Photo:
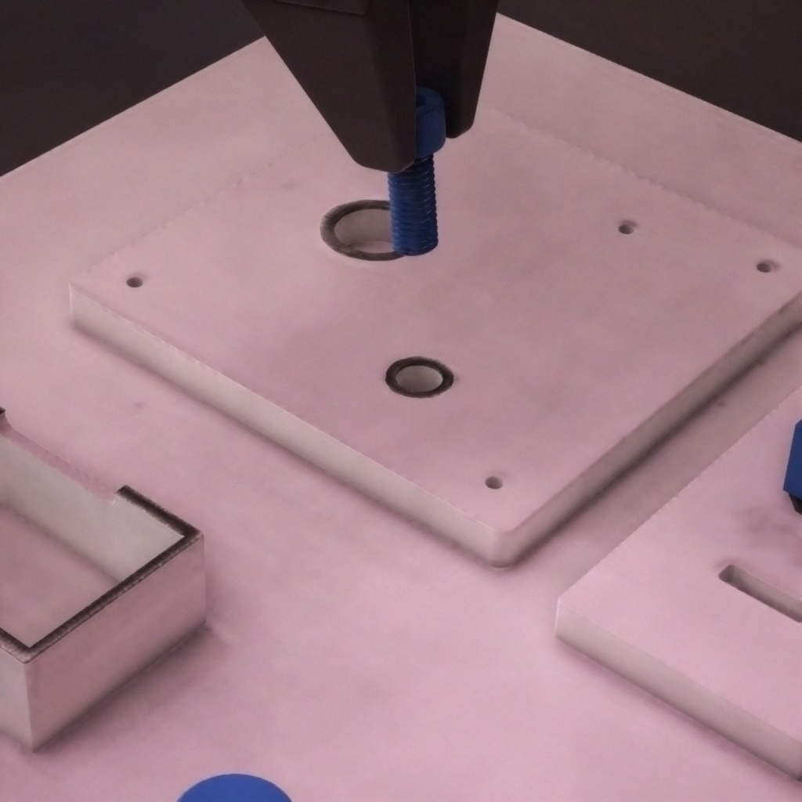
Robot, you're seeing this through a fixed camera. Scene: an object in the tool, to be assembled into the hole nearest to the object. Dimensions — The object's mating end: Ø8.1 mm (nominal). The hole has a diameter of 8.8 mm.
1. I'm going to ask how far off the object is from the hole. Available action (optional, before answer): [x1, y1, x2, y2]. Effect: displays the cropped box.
[210, 100, 650, 540]
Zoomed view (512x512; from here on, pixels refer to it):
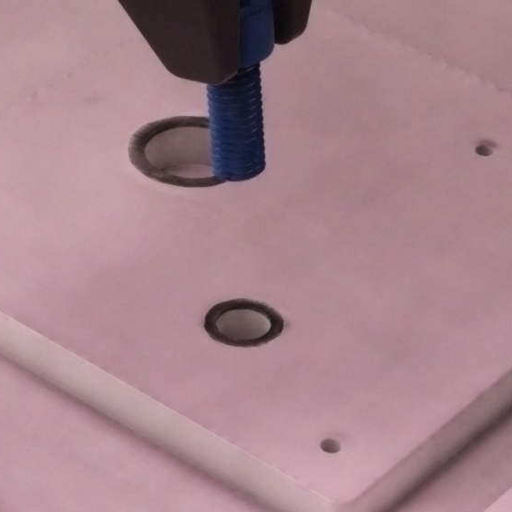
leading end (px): [239, 169]
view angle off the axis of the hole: 52 degrees
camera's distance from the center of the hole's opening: 41.0 cm
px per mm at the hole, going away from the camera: 3.8
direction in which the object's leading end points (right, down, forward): [0.06, 0.84, 0.55]
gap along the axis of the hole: 34.2 mm
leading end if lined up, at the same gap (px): [253, 147]
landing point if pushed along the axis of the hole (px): [230, 345]
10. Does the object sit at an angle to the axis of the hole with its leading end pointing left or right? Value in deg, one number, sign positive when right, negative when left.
6
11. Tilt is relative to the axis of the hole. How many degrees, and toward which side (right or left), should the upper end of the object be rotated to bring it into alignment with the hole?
6° to the right
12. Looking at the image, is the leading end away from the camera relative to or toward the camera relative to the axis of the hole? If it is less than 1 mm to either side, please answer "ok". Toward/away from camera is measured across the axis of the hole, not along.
toward
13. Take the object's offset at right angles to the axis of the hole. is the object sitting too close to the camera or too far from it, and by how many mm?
too close to the camera, 6.2 mm
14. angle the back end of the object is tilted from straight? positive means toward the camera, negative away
-5°
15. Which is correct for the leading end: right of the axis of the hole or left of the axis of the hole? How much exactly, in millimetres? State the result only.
2.0 mm left
